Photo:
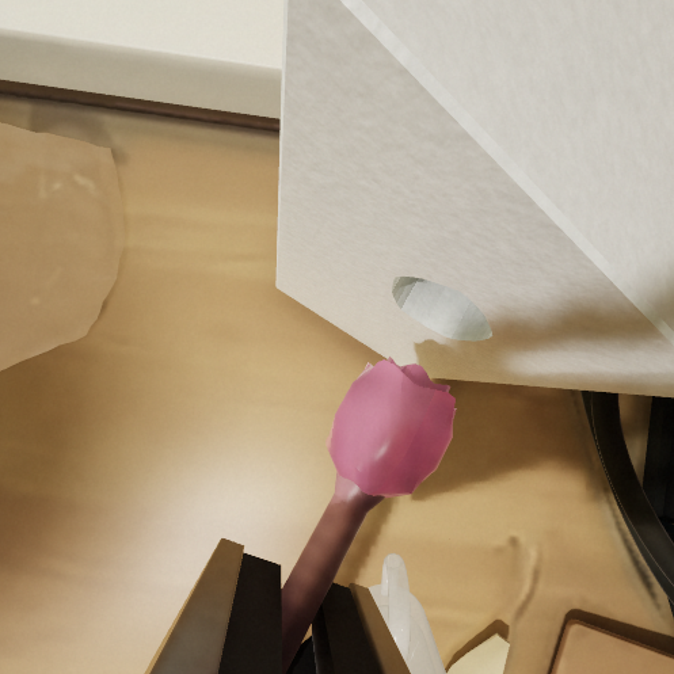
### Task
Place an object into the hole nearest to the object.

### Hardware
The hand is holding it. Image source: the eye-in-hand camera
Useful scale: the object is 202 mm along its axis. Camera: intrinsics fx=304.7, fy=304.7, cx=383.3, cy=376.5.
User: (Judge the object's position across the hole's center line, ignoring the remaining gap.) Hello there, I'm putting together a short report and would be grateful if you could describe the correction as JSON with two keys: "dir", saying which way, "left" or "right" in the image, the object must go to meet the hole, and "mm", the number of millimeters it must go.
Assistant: {"dir": "left", "mm": 2.2}
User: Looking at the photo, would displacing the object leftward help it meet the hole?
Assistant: Yes
